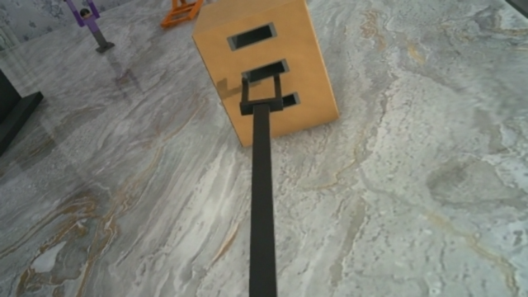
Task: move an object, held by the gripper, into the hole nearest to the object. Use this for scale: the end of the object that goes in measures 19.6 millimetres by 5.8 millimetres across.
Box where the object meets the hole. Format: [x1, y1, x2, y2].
[210, 30, 370, 190]
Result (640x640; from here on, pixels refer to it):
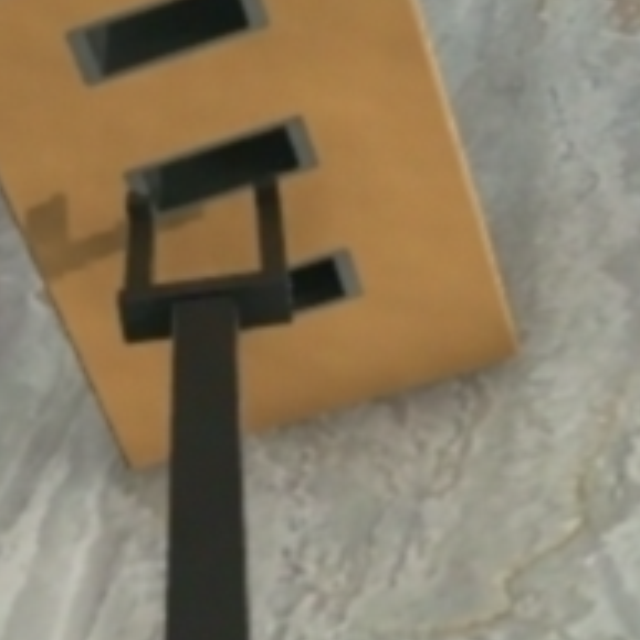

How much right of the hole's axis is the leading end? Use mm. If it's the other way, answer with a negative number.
-2.3

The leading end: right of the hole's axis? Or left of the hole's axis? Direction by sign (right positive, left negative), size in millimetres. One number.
-2.3

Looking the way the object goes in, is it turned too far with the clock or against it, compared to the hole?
With it

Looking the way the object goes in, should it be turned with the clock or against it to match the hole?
Against it

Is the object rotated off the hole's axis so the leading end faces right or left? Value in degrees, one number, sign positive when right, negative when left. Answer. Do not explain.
0

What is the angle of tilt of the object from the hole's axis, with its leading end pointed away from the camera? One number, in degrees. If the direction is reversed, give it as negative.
4

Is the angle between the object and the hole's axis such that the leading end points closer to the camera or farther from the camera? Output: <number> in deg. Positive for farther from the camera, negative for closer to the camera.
4
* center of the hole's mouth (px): [220, 169]
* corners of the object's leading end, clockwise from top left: [125, 189], [276, 169], [282, 211], [132, 230]
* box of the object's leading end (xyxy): [125, 169, 282, 230]
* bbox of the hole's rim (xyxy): [140, 124, 300, 213]
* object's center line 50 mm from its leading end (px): [206, 377]
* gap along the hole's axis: 9.5 mm
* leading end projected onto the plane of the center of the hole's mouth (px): [204, 169]
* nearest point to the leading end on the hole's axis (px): [221, 200]
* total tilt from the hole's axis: 4°
